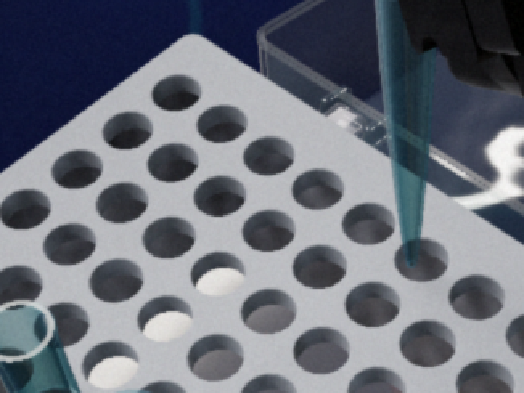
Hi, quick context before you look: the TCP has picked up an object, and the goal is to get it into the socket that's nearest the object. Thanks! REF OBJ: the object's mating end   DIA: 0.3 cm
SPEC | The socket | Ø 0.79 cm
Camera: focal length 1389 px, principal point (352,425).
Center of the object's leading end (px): (411,264)
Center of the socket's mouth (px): (422,259)
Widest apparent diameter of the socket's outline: 54 px
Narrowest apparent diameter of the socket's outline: 42 px
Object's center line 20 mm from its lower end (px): (409,169)
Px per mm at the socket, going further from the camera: 5.4
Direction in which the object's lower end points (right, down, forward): [0.05, 0.52, 0.85]
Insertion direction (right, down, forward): [0.05, 0.53, 0.85]
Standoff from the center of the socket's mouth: 2.3 mm
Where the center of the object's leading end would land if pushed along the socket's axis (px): (411,274)

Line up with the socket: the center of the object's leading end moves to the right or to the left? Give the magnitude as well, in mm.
Right, 1.6 mm

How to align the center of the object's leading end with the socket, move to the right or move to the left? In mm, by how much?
Right, 1.6 mm

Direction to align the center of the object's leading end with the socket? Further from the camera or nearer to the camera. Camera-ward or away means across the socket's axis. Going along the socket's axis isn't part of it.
Further
